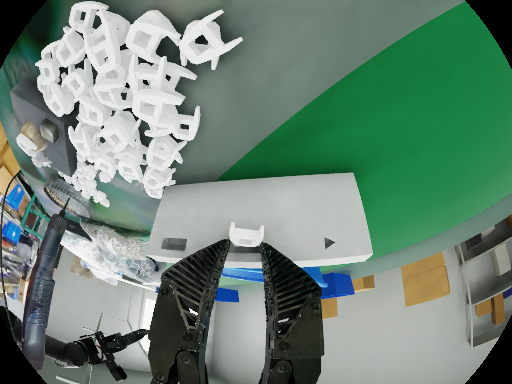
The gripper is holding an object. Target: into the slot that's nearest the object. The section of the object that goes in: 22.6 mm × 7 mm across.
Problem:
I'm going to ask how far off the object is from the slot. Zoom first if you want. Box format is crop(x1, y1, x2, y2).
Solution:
crop(200, 200, 300, 300)
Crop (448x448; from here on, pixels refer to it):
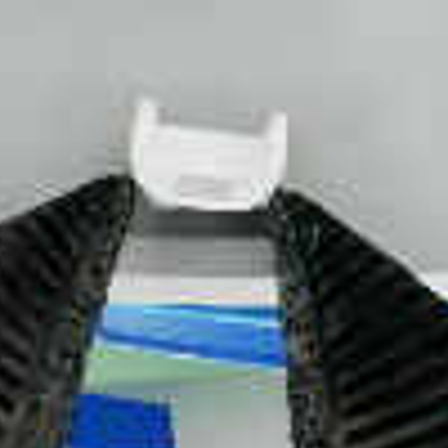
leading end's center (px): (201, 189)
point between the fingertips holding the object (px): (205, 163)
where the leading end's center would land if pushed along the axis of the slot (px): (213, 206)
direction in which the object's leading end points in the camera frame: [-0.10, 0.53, 0.84]
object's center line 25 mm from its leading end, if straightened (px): (163, 131)
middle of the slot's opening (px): (197, 207)
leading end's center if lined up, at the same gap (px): (185, 190)
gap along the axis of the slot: 9.2 mm

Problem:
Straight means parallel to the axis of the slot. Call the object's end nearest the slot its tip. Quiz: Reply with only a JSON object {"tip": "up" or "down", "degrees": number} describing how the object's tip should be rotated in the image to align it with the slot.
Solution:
{"tip": "down", "degrees": 3}

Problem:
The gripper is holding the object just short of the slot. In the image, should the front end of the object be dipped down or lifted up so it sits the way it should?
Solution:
down

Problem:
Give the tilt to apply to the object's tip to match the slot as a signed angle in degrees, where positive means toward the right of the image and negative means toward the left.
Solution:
+16°

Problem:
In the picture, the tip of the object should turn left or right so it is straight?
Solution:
right
